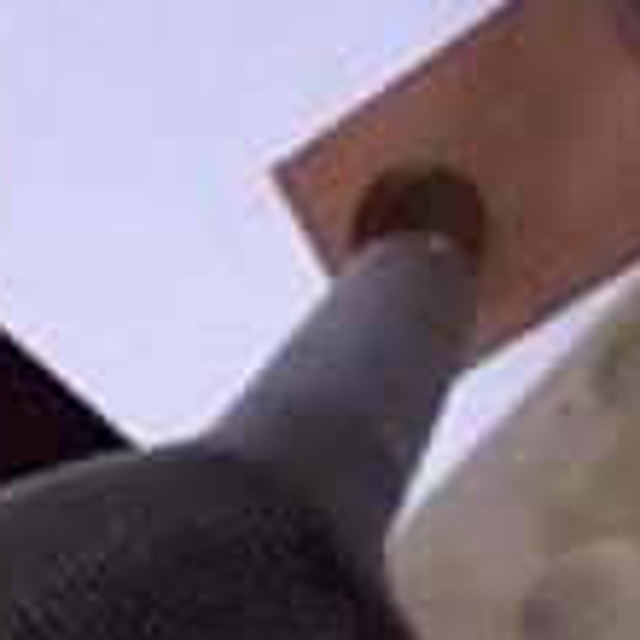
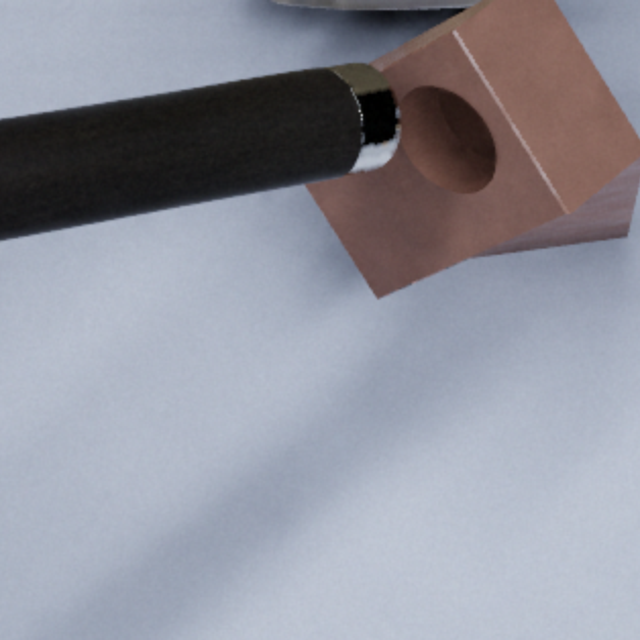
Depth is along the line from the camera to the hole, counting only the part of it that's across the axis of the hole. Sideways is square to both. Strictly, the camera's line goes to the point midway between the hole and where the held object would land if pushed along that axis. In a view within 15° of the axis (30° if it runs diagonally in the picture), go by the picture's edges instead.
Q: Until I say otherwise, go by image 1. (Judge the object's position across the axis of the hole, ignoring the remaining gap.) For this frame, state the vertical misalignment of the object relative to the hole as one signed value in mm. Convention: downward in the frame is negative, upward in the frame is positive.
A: -9 mm
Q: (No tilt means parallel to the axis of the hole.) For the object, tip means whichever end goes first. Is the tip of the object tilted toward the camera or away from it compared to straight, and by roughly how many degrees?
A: Away from the camera, 17°
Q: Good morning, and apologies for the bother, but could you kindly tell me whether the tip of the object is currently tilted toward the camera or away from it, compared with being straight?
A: Away
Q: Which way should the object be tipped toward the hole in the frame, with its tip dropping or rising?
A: dropping
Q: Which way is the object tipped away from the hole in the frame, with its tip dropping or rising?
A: rising
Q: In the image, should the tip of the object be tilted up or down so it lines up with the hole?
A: down
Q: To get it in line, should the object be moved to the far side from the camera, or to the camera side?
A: To the far side from the camera, 7 mm.
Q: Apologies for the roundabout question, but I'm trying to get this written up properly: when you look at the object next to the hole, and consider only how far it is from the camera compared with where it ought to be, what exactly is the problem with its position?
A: It's too close to the camera
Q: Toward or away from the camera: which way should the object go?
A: Away from the camera
